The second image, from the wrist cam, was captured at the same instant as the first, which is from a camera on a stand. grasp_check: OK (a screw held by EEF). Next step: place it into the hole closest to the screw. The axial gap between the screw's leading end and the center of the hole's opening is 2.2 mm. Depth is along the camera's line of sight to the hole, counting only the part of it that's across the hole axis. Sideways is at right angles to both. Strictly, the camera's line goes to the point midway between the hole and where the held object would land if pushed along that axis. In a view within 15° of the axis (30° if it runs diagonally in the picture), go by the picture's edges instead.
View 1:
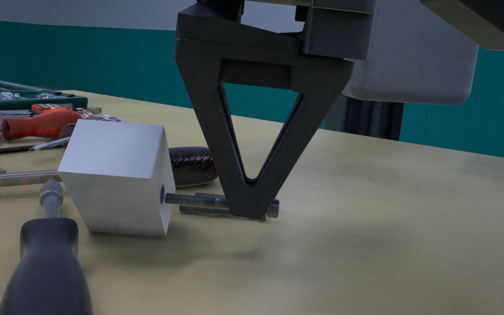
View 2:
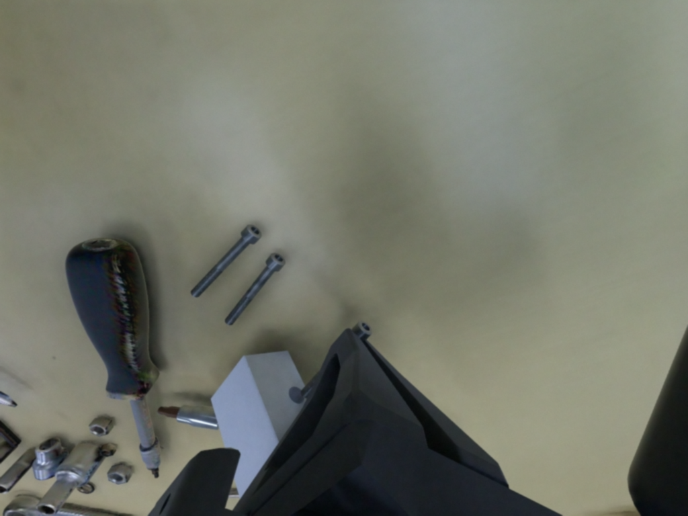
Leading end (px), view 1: (165, 198)
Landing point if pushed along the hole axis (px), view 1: (160, 197)
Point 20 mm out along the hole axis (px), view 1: (205, 197)
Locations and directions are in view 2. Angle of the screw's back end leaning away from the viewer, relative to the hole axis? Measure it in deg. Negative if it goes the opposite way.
1
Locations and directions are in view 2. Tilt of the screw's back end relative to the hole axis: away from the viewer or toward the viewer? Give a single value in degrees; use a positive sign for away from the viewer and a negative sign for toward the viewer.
1
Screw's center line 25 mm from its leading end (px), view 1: (220, 203)
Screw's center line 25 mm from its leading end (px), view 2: (332, 363)
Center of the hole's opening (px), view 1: (162, 194)
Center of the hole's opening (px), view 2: (296, 394)
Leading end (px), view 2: (304, 394)
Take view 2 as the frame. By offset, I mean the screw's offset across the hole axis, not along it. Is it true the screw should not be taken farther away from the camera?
Yes
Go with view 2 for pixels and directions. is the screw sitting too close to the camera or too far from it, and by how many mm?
too far from the camera, 1.9 mm
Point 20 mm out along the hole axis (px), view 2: (318, 371)
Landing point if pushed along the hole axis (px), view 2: (302, 396)
